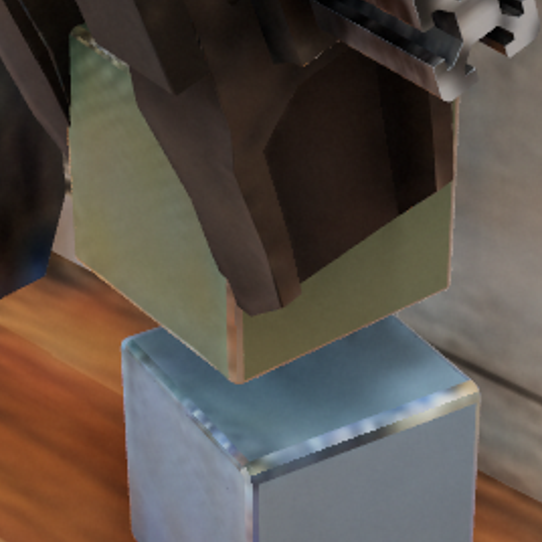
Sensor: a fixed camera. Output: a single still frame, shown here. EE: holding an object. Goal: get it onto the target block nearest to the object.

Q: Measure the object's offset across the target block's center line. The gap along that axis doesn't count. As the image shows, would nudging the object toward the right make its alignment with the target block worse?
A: No
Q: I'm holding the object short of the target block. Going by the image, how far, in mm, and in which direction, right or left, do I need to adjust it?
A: 3.7 mm, right
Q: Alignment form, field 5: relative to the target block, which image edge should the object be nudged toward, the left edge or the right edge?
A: Right edge
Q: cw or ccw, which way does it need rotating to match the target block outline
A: cw
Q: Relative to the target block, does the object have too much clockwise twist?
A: No.
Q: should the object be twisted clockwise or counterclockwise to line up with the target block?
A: clockwise
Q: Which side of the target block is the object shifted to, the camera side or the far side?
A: The far side, 1.8 mm.
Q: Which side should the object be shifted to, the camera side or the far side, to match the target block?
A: The camera side, 1.8 mm.
